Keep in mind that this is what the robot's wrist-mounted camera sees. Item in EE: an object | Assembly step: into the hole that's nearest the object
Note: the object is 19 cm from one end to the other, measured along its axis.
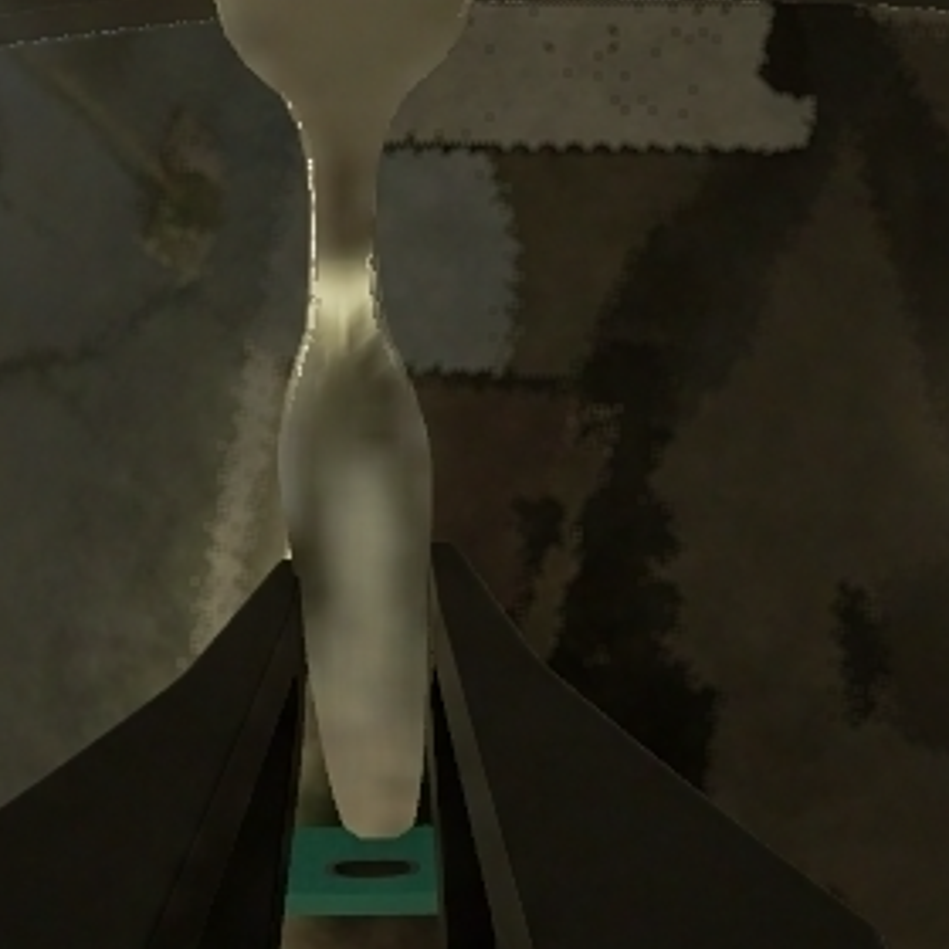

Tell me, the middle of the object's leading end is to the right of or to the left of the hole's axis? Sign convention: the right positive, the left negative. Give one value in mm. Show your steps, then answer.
Leading end at [380, 837], hole at [371, 868]
Gap along the axis ≈ 32.2 mm
Pushed straight in, it lands at [396, 868]
Its miss has a component of 24.7 px to the right
Scale that way ≈ 4.97 px/mm
Offset = 24.7 / 4.97 = 5.0 mm
Final answer: 5.0
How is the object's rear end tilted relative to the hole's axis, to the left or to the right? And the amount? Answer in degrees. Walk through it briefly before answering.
Leading end at [380, 837]
50 mm back along its center line: [366, 651]
If it were straight, that would be at [337, 753]
The difference has a component of 25.6 px to the right
At about 7.99 px/mm, that's 25.6 / 7.99 = 3.2 mm
Its rear end leans asin(3.2 / 50) = 4° that way, so its leading end points to the left
Final answer: right, 4 degrees
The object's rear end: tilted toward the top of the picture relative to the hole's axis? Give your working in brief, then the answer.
Leading end at [380, 837]
50 mm back along its center line: [366, 651]
If it were straight, that would be at [337, 753]
The difference has a component of 108.3 px toward the top of the picture
At about 7.25 px/mm, that's 108.3 / 7.25 = 14.9 mm
Its rear end leans asin(14.9 / 50) = 17° that way, so its leading end points toward the bottom of the picture
Final answer: yes
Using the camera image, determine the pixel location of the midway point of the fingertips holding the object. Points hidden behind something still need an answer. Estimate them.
[367, 586]
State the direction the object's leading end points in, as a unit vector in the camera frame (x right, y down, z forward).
[0.04, 0.91, 0.42]
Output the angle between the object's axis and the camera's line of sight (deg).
29 degrees
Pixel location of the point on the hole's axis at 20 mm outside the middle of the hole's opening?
[359, 851]
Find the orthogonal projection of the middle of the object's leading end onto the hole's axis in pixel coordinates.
[350, 838]
